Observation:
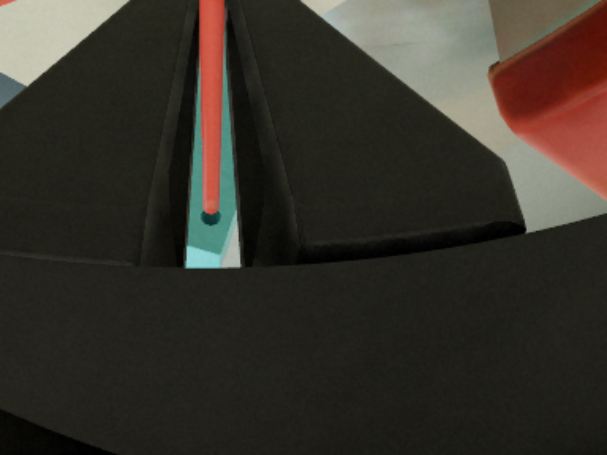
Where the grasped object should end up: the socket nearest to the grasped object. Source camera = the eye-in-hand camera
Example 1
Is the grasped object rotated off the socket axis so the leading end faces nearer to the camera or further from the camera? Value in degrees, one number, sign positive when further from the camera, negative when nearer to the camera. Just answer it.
-1

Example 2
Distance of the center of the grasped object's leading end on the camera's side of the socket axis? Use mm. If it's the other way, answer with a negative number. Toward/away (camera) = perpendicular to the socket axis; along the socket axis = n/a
-2.4

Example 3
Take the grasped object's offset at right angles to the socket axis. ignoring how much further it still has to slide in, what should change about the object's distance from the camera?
make it closer
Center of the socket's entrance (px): [210, 216]
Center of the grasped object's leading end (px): [211, 206]
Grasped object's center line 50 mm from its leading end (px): [211, 135]
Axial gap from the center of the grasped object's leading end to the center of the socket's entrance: 3.3 mm
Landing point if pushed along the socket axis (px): [211, 210]
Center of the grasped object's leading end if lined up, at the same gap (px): [211, 213]
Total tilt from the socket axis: 1 deg
